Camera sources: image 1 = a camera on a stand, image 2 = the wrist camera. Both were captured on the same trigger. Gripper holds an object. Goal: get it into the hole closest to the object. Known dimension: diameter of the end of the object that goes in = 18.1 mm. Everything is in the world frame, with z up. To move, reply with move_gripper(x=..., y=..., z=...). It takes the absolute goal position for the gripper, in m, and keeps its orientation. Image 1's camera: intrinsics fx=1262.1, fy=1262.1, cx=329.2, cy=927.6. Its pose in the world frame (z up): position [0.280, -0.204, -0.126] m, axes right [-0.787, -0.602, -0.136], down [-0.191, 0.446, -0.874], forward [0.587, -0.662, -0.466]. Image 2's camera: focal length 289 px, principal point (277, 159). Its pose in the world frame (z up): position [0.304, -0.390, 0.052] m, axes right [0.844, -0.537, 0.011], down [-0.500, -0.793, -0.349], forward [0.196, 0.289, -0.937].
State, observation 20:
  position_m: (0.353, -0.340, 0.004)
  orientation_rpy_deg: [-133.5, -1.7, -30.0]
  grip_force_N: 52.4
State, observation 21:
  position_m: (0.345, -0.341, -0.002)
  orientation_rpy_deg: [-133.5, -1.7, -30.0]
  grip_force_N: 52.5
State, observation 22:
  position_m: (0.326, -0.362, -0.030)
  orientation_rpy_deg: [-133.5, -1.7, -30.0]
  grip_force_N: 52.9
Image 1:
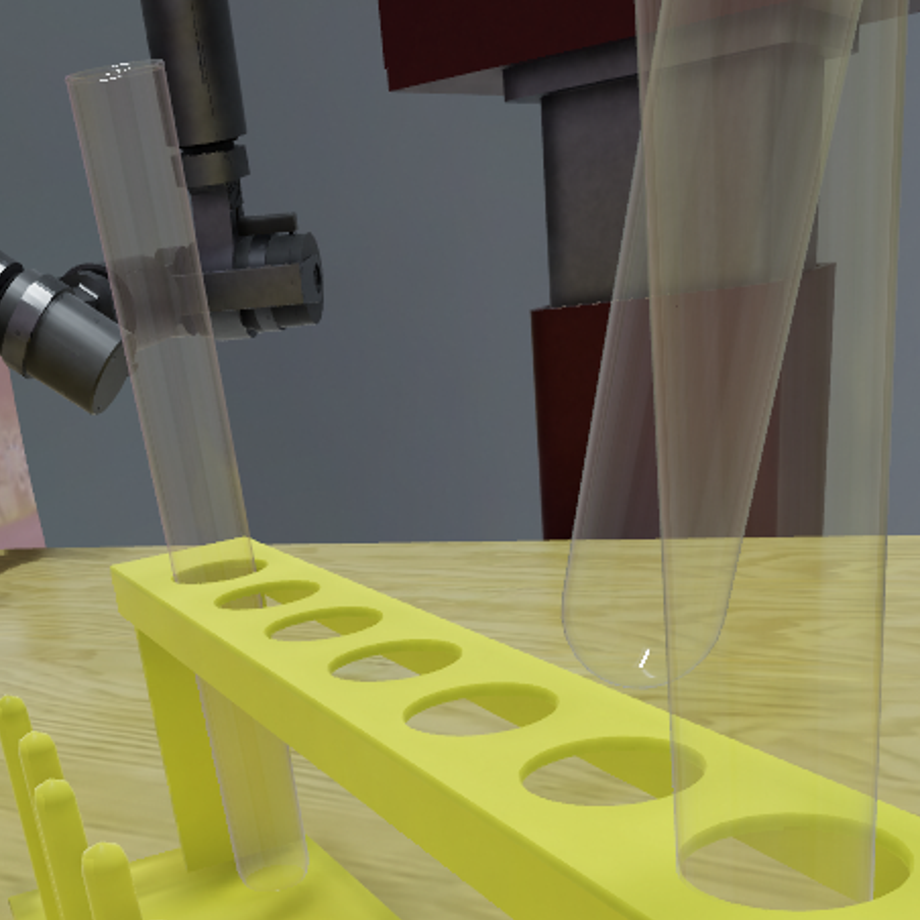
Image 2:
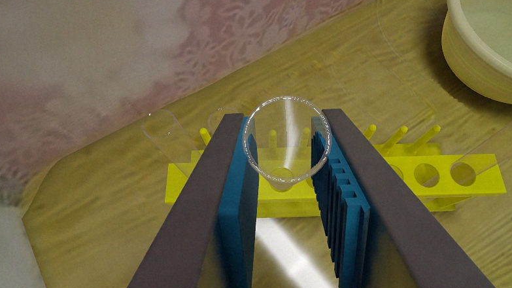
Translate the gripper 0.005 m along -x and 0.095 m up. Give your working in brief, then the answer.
Now at (0.326, -0.362, -0.030)
Move by (-0.005, 0.000, 0.095)
x: 0.326 - 0.005 = 0.321
y: -0.362 + 0.000 = -0.362
z: -0.030 + 0.095 = 0.065
Answer: move_gripper(x=0.321, y=-0.362, z=0.065)

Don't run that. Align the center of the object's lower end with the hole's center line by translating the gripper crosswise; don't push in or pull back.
move_gripper(x=0.328, y=-0.360, z=-0.030)

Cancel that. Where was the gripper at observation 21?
(0.345, -0.341, -0.002)
